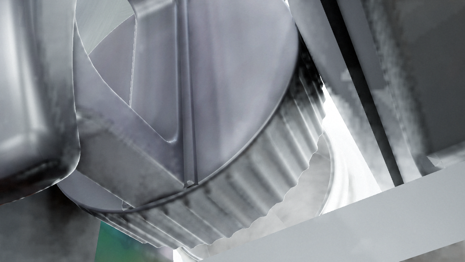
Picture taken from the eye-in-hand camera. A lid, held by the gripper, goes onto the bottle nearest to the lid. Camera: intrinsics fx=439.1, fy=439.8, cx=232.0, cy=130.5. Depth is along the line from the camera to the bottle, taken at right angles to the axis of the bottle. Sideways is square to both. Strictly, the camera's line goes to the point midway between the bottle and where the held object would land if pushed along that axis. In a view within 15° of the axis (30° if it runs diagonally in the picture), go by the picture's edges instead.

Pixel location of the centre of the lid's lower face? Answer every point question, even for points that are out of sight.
[204, 129]

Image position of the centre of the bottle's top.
[243, 176]

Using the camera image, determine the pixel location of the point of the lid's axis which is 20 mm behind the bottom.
[165, 84]

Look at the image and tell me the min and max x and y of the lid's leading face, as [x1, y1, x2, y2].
[103, 37, 326, 249]

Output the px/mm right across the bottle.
3.3

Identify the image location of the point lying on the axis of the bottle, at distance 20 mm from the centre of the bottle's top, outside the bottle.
[212, 140]

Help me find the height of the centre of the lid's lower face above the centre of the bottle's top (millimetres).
21.6

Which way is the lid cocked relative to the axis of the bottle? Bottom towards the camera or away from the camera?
away

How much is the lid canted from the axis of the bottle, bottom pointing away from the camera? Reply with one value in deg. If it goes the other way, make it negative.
2

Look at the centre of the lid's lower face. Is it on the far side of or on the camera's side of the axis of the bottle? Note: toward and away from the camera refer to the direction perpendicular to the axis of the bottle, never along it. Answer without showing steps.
far side

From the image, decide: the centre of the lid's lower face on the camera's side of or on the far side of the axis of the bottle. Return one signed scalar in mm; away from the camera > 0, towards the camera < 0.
3.7
